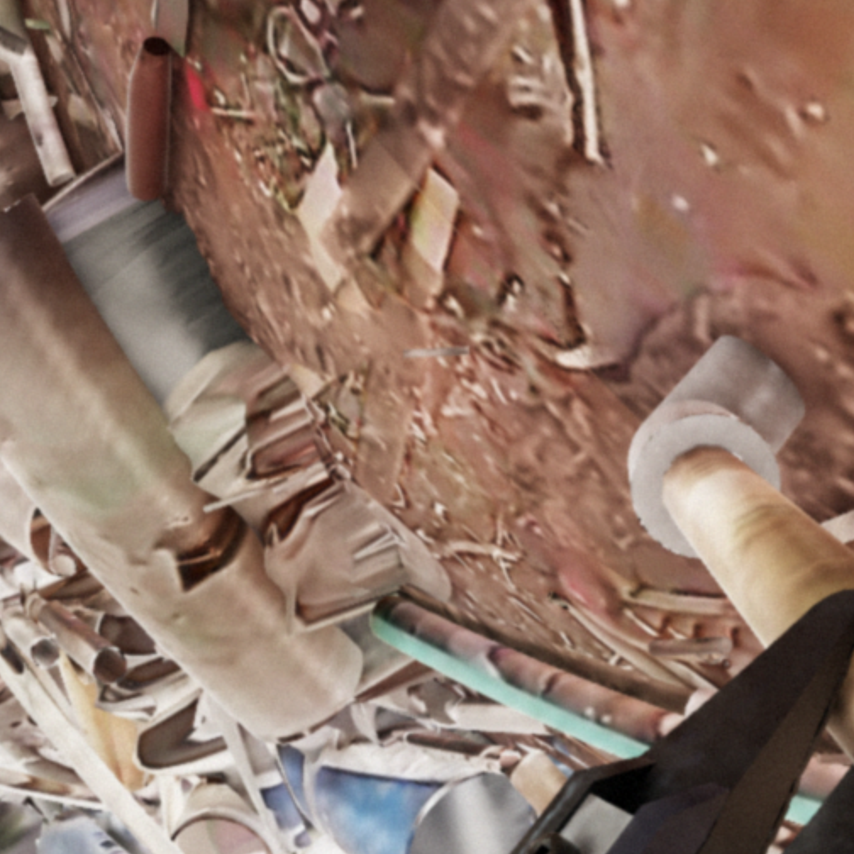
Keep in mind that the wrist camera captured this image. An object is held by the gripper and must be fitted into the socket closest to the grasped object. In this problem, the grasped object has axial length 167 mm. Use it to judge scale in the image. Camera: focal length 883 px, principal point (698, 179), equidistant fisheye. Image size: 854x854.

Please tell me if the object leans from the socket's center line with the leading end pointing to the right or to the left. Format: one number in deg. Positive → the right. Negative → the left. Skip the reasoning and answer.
-8
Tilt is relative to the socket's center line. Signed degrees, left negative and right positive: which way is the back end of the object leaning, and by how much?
+8°
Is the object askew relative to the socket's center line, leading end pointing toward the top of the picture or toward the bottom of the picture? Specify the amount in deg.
Up, 6°
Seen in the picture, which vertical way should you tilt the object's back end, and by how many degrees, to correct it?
Up, 6°
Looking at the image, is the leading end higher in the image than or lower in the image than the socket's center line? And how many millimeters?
Higher, 1.8 mm
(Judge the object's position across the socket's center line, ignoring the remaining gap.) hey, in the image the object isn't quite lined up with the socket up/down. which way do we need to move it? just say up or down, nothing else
down
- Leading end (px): (705, 488)
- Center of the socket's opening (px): (706, 486)
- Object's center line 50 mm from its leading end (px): (784, 573)
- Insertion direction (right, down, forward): [-0.09, 0.17, 0.98]
